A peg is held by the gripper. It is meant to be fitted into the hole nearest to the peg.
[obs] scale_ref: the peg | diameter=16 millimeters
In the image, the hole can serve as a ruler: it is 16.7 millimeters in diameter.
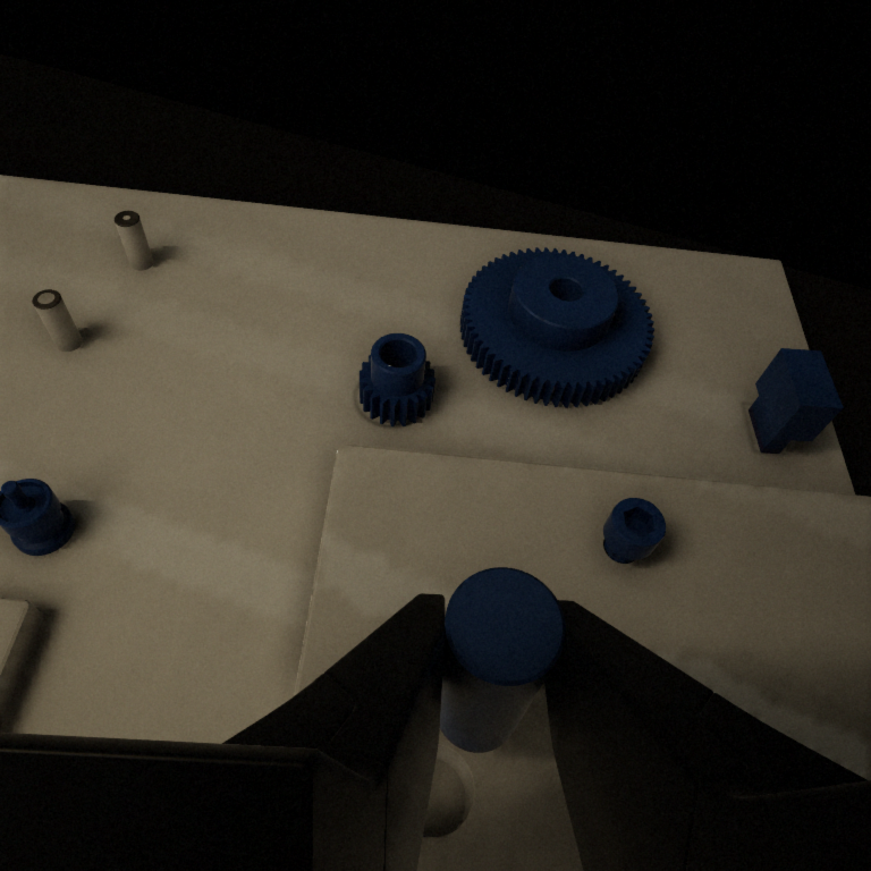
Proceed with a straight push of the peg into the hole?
No. Tilt the peg's top 2.9° to the right, pivoting on its lower end. Move the peg 7.0 mm to the left and 11.6 mm toward the bottom of the picture. Then guide it straight in.
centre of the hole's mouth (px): x=432, y=789
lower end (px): x=476, y=707
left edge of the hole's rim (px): x=390, y=788
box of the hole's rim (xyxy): [390, 744, 473, 836]
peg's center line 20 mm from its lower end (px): x=486, y=680
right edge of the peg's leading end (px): x=518, y=708
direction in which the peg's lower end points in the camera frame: [-0.03, 0.55, 0.83]
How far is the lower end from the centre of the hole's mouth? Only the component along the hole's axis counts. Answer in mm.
Hard to tell from nearly end-on: probably 5 to 22 mm. A side view would help.
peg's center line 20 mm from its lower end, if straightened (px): x=491, y=678
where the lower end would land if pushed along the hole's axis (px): x=465, y=728
